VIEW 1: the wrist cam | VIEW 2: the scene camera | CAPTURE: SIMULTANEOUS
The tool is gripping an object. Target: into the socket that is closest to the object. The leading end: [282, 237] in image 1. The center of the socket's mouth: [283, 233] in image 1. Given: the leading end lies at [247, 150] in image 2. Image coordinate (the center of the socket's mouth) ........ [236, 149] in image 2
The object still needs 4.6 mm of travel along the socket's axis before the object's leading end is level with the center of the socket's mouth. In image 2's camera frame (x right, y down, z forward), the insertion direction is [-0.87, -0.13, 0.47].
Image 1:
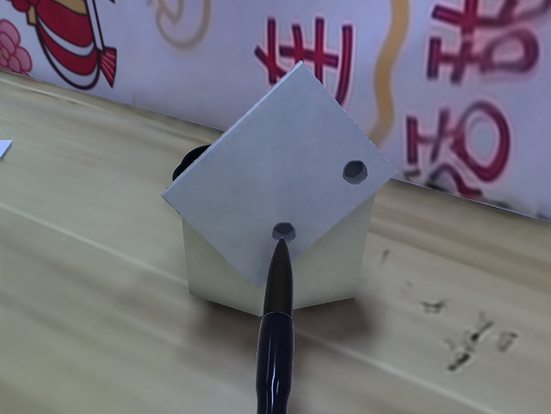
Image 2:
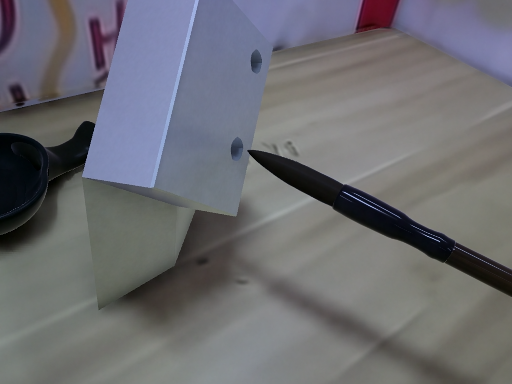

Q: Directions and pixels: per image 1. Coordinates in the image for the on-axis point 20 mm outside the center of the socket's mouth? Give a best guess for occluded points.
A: [283, 255]
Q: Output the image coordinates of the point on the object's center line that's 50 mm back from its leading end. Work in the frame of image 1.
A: [274, 367]
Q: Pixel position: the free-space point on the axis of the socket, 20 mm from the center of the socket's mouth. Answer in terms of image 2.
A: [288, 154]
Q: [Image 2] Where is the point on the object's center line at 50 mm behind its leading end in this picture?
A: [379, 216]
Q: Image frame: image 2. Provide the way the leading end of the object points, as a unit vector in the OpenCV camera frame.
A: [-0.86, -0.45, 0.23]
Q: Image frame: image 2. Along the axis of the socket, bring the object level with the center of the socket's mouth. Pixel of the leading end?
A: [236, 149]
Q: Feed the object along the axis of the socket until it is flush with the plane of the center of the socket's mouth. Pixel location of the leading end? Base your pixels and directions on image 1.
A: [282, 232]
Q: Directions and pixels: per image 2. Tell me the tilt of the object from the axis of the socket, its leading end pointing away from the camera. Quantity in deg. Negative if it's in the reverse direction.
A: -12.0
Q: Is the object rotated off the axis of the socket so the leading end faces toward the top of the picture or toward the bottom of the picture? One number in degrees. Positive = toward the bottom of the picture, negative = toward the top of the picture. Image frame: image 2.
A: -20.1
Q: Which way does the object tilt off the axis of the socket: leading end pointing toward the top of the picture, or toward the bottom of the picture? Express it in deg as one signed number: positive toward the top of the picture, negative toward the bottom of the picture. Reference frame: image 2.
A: 20.1
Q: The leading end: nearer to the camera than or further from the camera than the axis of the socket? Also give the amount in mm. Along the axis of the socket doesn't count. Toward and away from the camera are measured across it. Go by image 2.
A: Nearer, 0.5 mm
